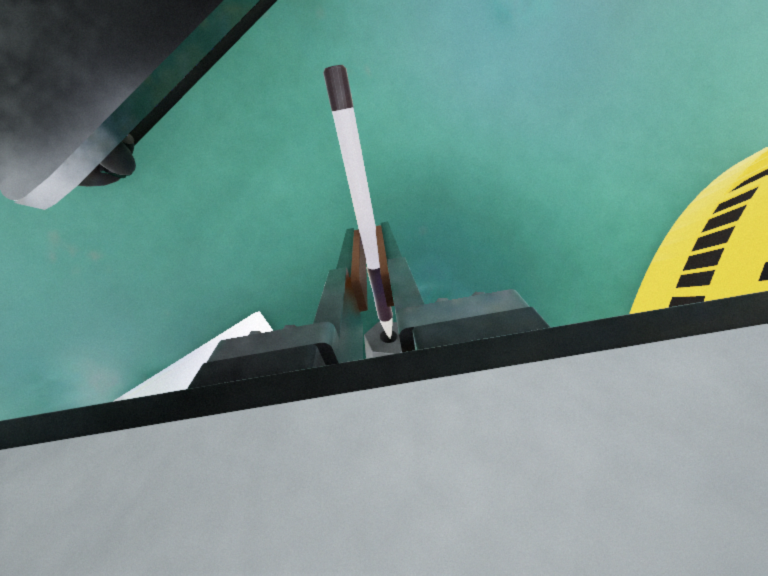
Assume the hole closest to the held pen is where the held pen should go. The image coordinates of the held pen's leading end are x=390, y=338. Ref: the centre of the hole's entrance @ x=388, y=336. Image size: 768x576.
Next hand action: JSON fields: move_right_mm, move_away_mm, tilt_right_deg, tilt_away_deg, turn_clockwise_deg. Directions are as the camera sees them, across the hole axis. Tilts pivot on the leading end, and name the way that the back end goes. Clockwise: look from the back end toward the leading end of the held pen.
{"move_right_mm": -1.1, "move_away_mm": 3.6, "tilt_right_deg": 8, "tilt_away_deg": 2, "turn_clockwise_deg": 0}
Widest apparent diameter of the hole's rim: 18 px
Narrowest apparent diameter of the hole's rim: 13 px
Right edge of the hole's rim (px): x=397, y=336
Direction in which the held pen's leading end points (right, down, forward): [0.15, 0.79, 0.59]
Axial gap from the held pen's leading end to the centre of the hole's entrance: 1 mm
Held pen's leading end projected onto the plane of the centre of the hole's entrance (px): x=390, y=340
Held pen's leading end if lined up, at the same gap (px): x=388, y=335
